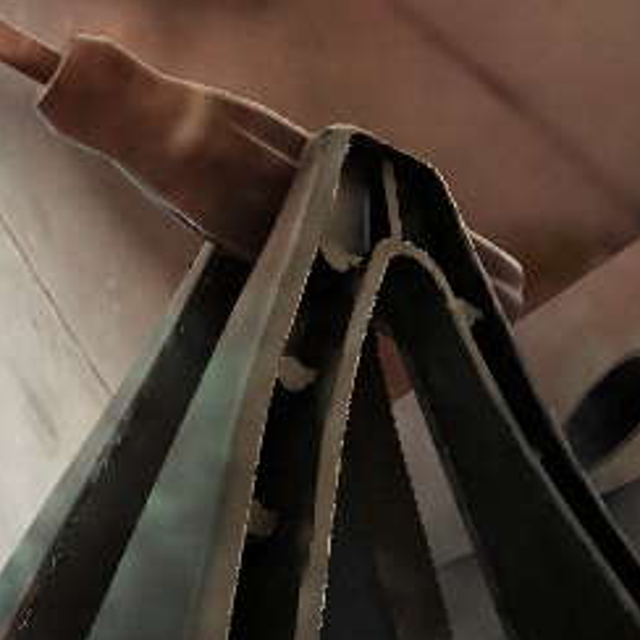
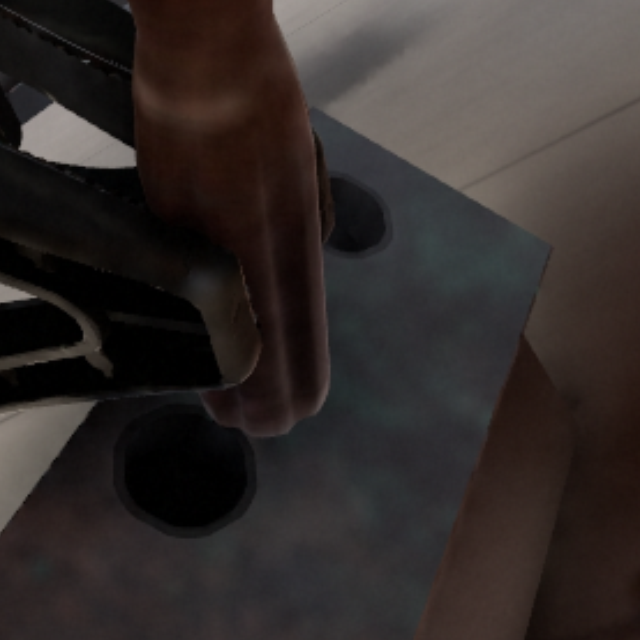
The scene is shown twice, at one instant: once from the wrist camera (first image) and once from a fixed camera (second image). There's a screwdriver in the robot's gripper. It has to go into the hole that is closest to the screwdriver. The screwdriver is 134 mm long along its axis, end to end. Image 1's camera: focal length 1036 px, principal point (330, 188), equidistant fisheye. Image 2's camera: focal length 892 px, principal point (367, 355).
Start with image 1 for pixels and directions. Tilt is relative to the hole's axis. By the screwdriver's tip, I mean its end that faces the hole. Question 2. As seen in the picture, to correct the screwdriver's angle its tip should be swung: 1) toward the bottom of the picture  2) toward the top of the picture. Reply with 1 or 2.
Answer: 1

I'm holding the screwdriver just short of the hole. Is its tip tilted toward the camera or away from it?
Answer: Away from the camera.

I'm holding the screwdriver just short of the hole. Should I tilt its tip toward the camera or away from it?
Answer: Toward the camera.

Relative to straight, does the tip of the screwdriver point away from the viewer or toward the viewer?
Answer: away

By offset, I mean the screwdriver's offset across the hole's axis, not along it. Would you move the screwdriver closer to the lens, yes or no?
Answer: Yes

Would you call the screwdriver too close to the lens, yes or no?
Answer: No
